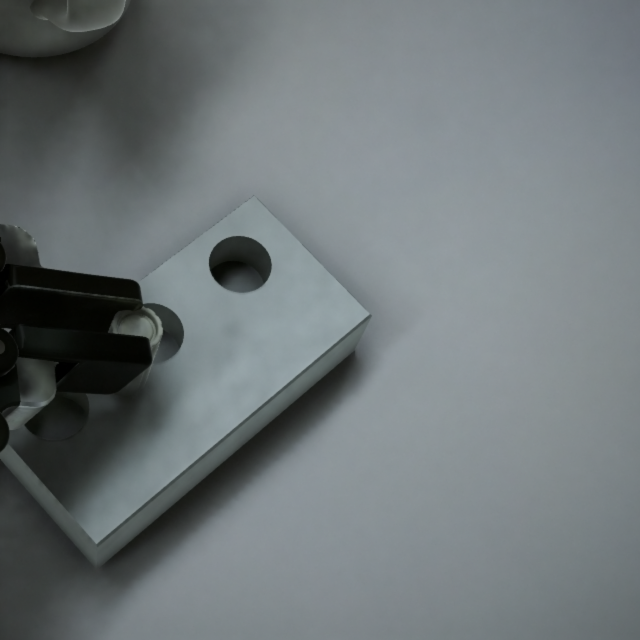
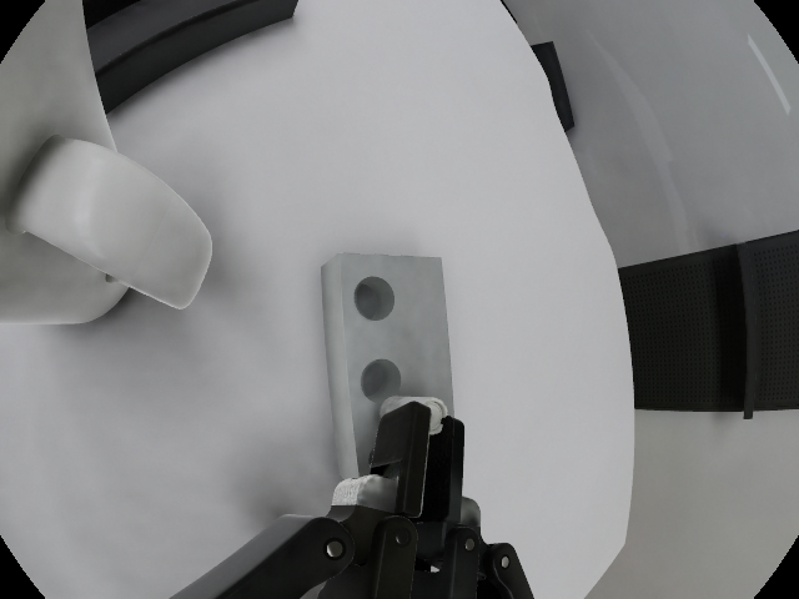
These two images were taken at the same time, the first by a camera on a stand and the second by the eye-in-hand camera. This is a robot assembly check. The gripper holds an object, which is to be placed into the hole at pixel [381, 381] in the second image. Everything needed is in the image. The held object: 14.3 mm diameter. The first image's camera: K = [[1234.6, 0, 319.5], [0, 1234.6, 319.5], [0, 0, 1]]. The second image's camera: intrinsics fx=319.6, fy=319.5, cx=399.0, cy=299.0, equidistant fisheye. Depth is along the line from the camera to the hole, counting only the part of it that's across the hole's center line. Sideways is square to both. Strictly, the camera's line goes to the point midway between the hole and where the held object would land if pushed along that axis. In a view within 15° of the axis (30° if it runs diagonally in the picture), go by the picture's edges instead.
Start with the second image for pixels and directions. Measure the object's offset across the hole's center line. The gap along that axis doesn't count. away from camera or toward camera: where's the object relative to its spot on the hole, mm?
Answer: away from camera, 9.9 mm
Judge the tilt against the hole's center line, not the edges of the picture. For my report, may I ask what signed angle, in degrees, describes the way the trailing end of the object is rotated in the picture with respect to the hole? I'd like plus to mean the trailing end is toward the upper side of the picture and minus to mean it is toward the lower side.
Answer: +8°
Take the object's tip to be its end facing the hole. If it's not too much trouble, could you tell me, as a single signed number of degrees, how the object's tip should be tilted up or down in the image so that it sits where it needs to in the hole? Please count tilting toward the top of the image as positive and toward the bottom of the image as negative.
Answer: +8°
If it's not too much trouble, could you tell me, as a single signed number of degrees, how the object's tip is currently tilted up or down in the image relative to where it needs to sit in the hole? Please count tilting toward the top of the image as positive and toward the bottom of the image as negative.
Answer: -8°
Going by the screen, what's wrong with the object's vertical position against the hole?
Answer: It's low
